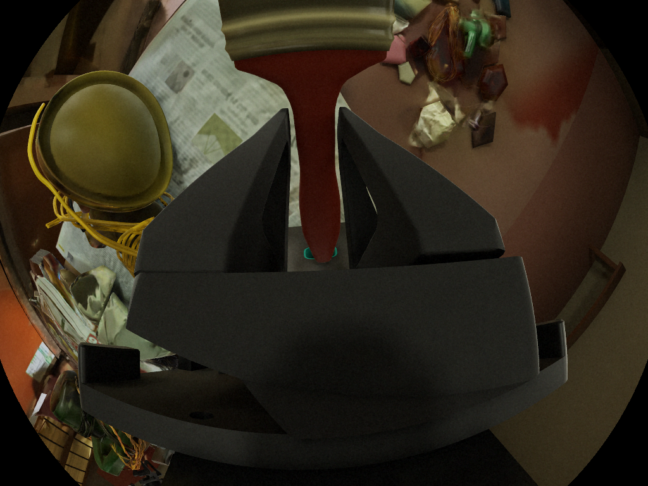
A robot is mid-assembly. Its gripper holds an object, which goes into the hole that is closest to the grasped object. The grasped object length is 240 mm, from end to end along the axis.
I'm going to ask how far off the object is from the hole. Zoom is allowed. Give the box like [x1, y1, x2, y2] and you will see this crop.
[270, 170, 400, 300]
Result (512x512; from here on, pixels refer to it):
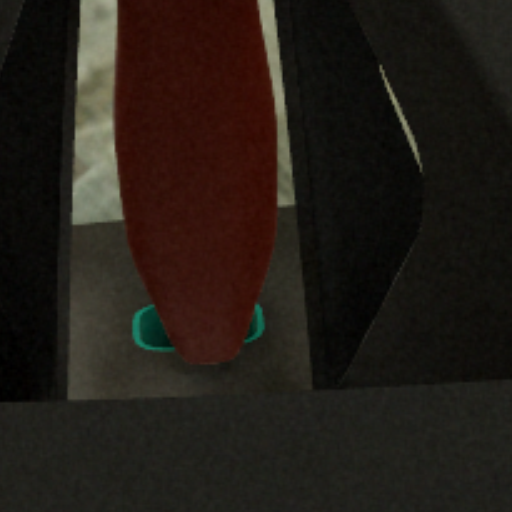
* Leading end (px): (209, 357)
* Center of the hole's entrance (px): (198, 323)
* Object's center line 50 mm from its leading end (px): (198, 186)
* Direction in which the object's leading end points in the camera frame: [0.03, 0.56, 0.83]
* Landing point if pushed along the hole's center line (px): (210, 367)
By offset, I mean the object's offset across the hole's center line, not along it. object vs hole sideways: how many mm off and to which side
2 mm, right
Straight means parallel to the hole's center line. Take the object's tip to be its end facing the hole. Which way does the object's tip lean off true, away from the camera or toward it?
Away
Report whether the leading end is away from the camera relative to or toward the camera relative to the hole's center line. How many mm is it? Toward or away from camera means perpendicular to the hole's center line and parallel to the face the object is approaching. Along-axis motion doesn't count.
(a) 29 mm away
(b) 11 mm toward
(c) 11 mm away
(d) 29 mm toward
b
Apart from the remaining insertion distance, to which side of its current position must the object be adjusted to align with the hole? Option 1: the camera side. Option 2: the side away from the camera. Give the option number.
2
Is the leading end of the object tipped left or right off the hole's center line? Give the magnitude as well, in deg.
0°
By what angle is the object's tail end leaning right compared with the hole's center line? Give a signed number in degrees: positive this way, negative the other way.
0
